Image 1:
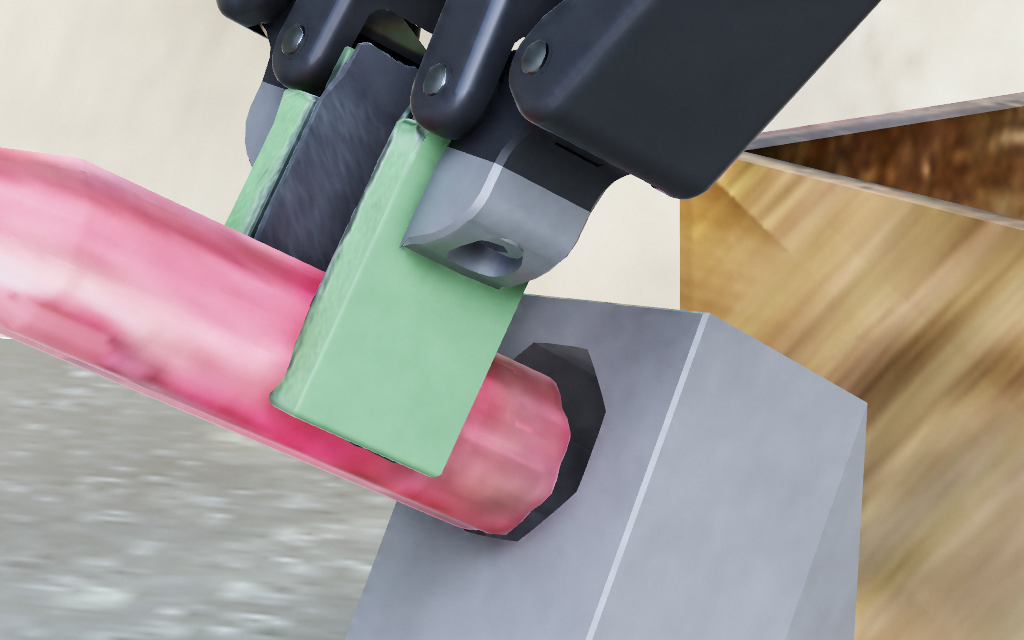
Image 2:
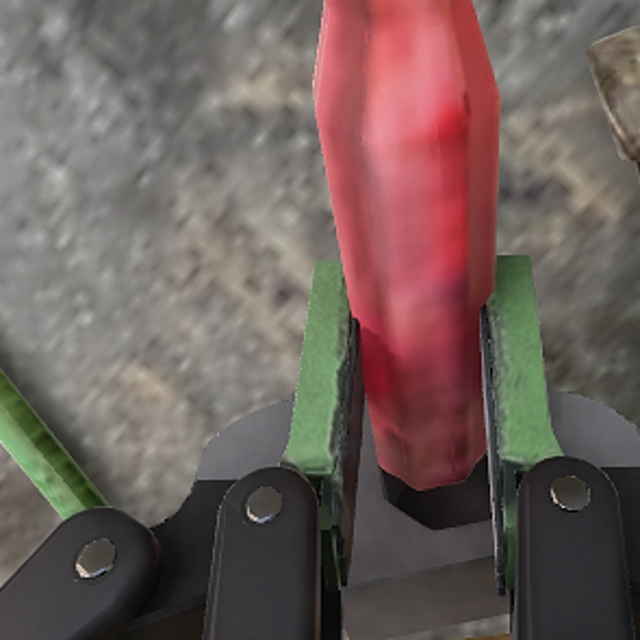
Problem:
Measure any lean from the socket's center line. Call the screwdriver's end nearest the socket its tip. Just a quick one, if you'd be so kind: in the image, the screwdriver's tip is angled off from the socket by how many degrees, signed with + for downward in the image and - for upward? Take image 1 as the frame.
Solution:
-2°

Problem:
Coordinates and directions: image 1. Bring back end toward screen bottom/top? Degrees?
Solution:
Toward screen top, 2°

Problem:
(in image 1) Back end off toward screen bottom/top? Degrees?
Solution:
Toward screen bottom, 2°

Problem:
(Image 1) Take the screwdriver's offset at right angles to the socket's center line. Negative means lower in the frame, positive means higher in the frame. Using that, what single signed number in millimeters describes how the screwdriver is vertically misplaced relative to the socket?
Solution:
-2.7 mm

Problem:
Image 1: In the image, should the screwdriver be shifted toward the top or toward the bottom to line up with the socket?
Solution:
Toward the top

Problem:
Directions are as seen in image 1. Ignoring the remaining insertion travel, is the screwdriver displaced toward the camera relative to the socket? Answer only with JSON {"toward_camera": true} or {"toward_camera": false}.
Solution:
{"toward_camera": true}

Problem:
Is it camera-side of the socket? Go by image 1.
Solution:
Yes.
